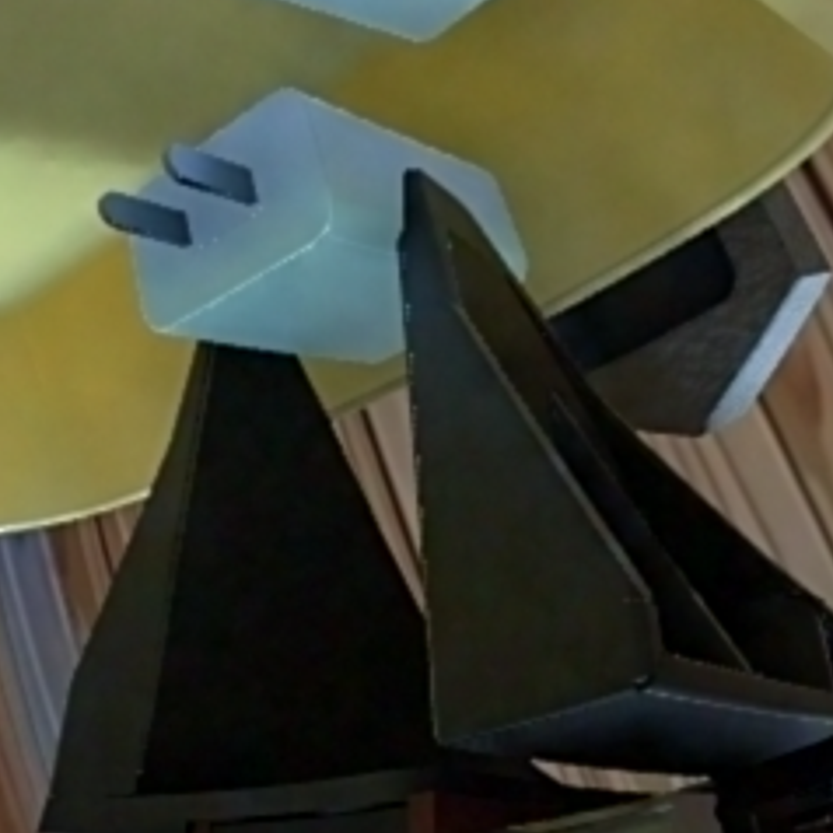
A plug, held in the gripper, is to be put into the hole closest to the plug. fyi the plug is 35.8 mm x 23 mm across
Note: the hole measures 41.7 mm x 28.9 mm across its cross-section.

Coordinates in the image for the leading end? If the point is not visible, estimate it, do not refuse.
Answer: (425, 268)
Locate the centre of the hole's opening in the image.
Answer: (623, 275)
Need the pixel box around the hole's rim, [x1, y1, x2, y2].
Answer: [514, 159, 745, 384]
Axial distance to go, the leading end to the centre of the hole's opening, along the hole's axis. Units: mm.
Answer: 44.9 mm
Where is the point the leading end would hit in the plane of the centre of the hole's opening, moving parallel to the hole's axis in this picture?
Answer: (553, 265)
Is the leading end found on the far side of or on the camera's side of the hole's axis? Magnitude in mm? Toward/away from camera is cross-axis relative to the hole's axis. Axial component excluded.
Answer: far side, 15.6 mm
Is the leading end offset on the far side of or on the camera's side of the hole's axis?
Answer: far side
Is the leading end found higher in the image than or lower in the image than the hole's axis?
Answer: higher
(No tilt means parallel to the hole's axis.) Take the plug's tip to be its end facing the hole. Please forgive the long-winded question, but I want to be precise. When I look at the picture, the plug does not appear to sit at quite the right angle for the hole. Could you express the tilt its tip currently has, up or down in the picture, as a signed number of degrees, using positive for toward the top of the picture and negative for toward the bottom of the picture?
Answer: -8°
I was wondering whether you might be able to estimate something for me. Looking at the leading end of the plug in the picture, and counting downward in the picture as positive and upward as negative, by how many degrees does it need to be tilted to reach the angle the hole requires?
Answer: -8°
